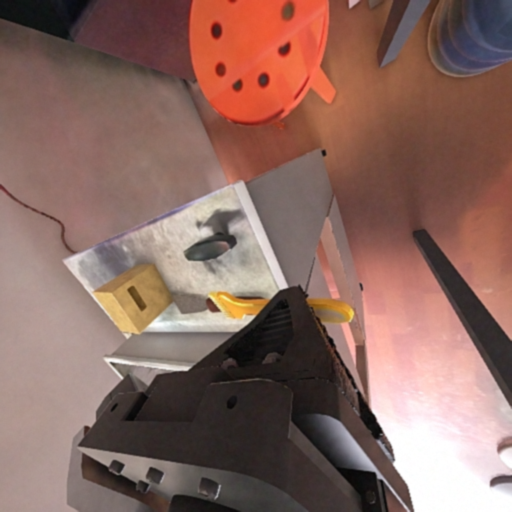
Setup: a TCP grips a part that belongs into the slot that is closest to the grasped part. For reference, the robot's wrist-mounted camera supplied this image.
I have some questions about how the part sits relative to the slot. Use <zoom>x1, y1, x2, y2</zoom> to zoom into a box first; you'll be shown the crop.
<zoom>100, 180, 340, 420</zoom>
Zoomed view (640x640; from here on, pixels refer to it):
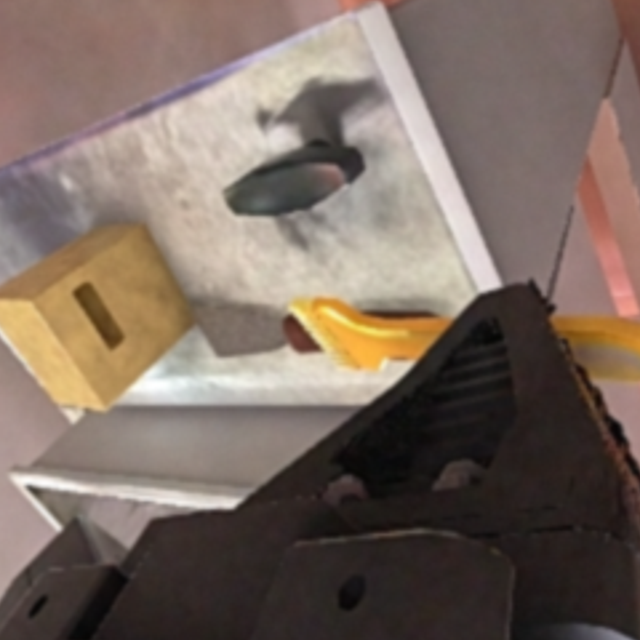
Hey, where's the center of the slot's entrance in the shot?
(99, 316)
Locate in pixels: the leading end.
(319, 333)
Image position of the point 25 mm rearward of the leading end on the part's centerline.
(359, 335)
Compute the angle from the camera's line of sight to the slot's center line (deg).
33
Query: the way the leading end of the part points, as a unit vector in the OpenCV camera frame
[-0.66, 0.15, 0.74]
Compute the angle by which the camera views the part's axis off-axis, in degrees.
32
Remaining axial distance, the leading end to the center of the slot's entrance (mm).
129 mm
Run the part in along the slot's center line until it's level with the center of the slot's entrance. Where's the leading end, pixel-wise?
(98, 322)
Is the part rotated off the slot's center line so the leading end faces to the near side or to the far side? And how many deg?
21° to the far side
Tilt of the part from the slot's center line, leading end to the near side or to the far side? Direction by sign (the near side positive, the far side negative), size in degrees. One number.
-21
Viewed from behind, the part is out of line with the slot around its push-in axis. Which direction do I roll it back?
Clockwise
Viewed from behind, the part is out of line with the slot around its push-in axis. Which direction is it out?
Counterclockwise
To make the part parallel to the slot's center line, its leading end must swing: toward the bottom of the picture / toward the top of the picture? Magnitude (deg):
0°
